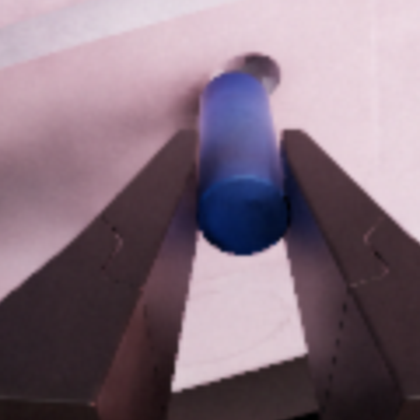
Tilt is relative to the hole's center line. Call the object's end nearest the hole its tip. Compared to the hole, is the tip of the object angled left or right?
Right.
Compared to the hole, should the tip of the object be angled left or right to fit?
Left.
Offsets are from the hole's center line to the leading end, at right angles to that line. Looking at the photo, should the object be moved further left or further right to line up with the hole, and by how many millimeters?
Further right, 4.1 mm
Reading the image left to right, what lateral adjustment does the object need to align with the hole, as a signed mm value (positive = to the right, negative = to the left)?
+4.1 mm
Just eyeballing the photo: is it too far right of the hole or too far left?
It's too far left.
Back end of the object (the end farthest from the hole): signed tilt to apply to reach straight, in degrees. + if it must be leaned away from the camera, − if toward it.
25°
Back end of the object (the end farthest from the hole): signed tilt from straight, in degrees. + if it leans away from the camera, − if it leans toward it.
-25°
